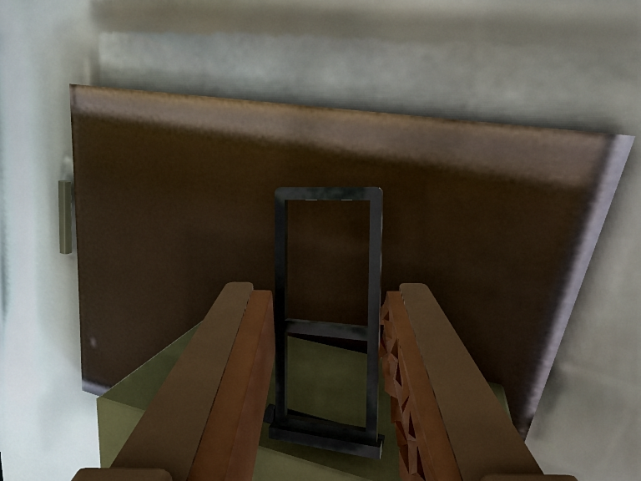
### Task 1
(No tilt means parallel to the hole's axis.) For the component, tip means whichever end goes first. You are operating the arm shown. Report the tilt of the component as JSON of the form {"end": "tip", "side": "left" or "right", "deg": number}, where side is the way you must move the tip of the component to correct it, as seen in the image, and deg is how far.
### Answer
{"end": "tip", "side": "left", "deg": 5}
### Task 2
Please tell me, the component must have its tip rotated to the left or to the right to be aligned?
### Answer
To the left.
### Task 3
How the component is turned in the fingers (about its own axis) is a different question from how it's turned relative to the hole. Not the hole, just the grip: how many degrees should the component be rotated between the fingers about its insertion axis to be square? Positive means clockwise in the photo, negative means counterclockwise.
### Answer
-16°
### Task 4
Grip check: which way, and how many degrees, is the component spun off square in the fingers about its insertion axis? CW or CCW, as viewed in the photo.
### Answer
CW 16°
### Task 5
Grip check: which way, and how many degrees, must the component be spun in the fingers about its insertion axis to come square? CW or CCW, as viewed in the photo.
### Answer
CCW 16°
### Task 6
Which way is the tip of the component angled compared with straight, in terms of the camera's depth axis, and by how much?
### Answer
Toward the camera, 9°
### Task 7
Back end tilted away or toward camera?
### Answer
away
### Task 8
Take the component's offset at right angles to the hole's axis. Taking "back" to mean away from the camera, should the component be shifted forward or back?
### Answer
back
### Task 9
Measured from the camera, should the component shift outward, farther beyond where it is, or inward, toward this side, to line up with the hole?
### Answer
Outward
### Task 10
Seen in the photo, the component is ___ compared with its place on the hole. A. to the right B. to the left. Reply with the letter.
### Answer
A
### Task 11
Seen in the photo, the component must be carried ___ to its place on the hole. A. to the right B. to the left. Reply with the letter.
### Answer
B
